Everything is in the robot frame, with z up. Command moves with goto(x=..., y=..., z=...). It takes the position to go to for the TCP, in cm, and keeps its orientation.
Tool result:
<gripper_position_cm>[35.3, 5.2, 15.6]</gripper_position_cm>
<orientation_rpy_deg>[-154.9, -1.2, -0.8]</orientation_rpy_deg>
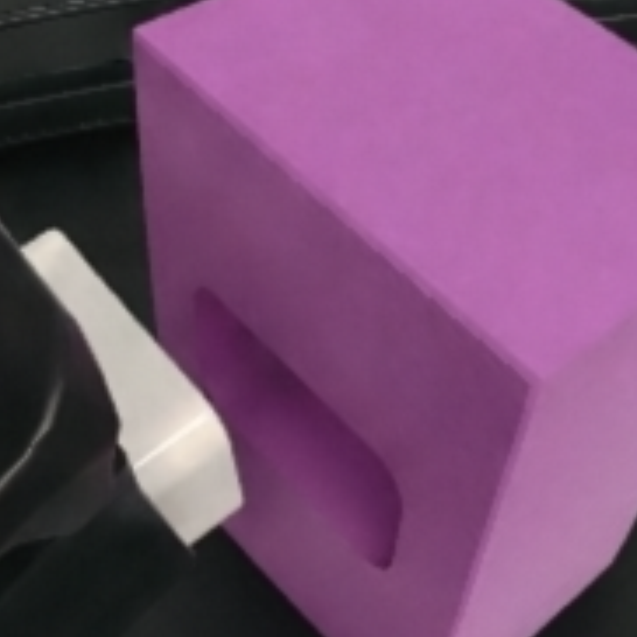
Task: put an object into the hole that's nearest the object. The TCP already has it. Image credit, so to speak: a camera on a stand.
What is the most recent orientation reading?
[-154.9, -1.2, -0.8]
